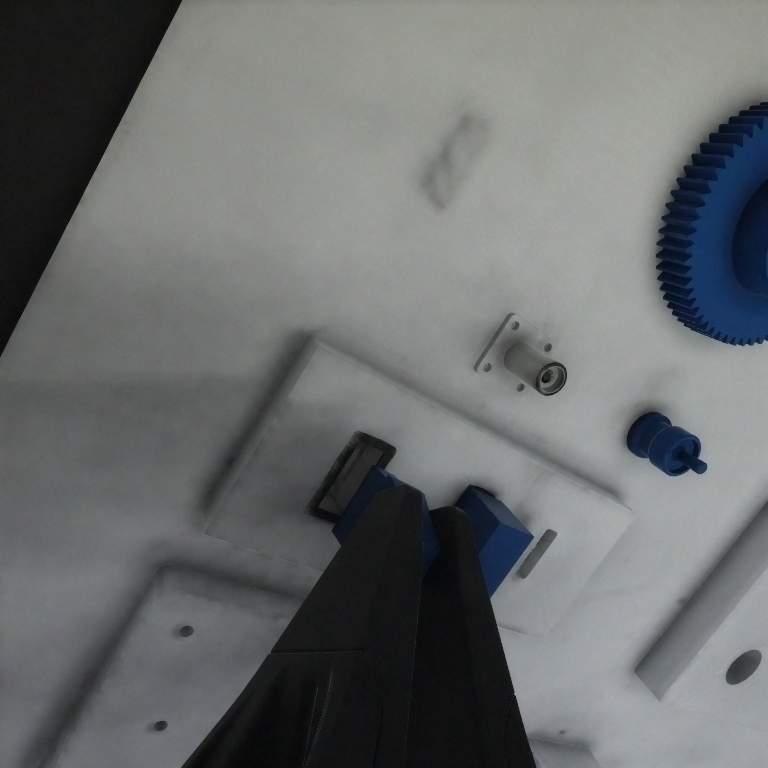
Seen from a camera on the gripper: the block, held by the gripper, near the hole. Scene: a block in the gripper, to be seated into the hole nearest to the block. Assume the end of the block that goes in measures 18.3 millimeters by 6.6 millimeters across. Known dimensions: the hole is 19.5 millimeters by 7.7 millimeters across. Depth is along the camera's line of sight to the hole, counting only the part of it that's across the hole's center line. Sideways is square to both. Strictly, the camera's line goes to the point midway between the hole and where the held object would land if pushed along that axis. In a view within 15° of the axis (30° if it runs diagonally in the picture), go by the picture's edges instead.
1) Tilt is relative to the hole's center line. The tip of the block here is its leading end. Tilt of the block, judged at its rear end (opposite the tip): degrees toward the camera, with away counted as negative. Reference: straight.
4°
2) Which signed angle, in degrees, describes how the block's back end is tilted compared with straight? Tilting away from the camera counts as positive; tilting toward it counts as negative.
-4°
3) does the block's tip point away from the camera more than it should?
yes
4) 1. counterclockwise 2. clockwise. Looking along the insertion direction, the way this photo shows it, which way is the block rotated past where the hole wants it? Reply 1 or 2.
2
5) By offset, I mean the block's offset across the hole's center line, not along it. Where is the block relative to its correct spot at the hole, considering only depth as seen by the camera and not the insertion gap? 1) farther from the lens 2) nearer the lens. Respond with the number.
1
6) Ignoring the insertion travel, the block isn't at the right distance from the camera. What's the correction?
Bring it closer to the camera.
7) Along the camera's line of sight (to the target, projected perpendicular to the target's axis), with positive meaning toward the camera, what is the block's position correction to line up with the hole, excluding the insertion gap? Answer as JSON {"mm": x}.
{"mm": 4.2}
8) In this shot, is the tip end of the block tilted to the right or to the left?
It's tilted to the left.
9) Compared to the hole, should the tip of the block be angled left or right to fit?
Right.
